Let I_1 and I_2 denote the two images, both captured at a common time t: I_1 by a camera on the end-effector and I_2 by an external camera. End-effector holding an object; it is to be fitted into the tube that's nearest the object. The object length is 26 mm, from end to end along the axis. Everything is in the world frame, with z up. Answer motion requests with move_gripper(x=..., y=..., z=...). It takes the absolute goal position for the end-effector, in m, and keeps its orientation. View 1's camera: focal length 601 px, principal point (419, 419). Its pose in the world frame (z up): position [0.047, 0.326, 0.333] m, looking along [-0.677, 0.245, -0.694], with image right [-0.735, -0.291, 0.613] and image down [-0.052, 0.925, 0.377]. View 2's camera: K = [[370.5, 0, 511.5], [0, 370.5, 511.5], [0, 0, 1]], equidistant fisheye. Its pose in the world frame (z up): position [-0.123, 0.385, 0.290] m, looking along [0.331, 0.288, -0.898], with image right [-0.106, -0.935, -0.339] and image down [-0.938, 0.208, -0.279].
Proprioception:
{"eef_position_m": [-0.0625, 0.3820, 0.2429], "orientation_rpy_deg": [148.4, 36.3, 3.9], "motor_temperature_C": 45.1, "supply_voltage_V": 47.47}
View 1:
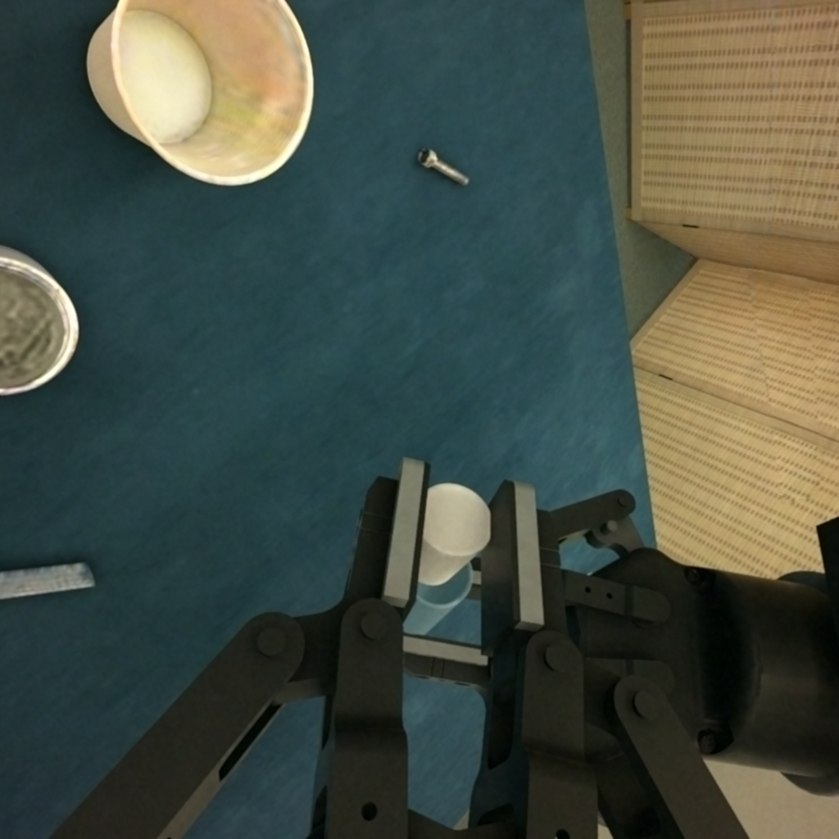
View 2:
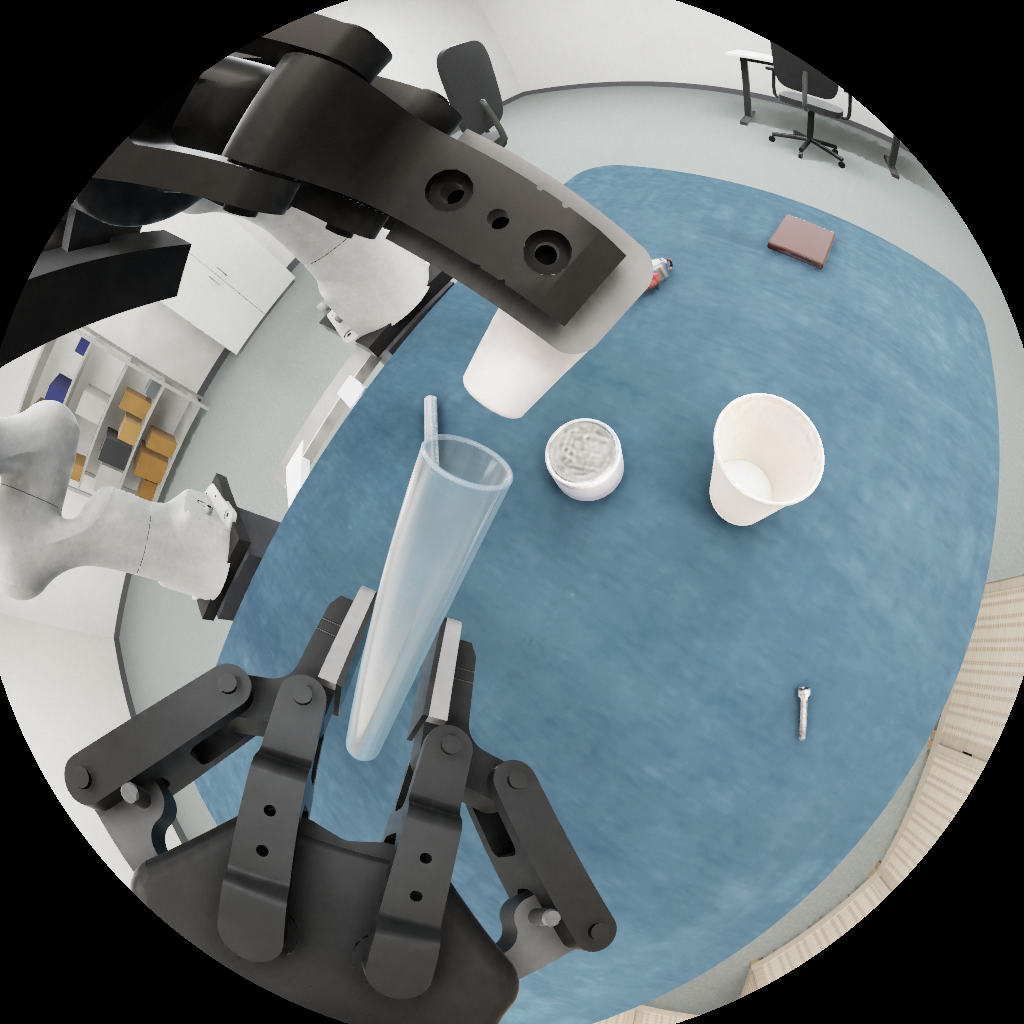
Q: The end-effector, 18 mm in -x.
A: move_gripper(x=-0.0805, y=0.3820, z=0.2429)

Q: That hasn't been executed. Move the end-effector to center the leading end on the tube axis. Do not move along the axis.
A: move_gripper(x=-0.0667, y=0.3811, z=0.2459)
